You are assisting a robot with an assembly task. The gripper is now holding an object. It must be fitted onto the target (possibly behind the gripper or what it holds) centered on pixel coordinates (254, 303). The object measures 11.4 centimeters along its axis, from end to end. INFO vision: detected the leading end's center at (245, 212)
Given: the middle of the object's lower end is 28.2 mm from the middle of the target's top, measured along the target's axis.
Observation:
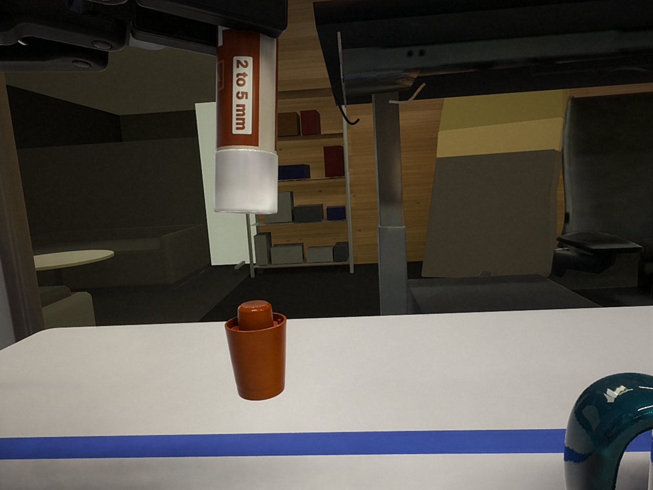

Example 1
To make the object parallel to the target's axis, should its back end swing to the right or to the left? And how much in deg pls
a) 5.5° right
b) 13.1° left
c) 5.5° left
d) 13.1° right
c

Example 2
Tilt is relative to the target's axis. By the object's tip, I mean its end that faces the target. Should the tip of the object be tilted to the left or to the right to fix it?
The tip should be tilted to the right.

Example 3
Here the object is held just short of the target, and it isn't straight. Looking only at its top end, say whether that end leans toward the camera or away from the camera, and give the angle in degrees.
Away from the camera, 5.8°

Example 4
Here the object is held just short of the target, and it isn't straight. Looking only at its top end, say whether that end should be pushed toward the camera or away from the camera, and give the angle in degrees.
Toward the camera, 5.8°

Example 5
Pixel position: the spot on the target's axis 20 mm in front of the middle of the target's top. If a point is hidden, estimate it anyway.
(248, 239)
